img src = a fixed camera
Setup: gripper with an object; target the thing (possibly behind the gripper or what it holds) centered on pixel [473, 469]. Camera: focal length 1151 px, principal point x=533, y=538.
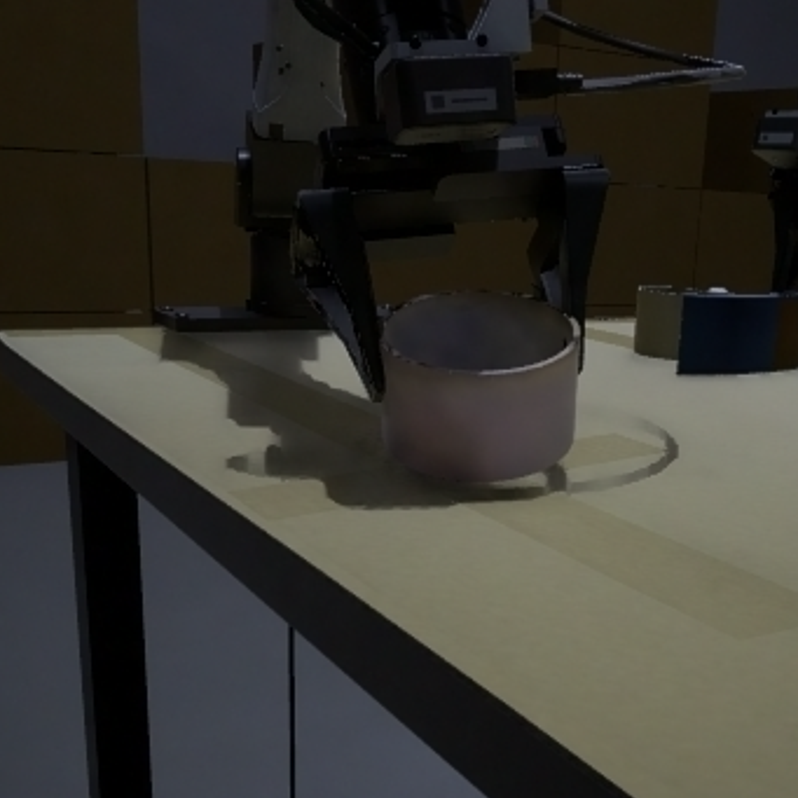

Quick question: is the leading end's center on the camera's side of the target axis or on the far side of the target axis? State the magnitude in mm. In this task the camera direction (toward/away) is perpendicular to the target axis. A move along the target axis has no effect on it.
Hard to tell from this view: somewhere between 13.0 mm to the camera's side and 5.0 mm to the far side. A closer look or another angle would help.

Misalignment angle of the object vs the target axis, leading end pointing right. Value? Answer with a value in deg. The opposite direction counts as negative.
+1.9

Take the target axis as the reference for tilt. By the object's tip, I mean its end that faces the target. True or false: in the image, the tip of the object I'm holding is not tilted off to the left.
True

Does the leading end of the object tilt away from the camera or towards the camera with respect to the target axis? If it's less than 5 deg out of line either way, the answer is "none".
away

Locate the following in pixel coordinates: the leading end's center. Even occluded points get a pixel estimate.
x=478, y=432

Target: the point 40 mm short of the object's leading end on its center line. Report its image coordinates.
x=479, y=346

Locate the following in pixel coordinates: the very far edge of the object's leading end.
x=479, y=387

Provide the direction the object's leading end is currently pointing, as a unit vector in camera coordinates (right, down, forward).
[-0.03, 0.82, 0.57]

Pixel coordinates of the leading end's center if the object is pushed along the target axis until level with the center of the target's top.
x=477, y=468

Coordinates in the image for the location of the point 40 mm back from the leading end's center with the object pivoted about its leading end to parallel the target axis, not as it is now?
x=482, y=338
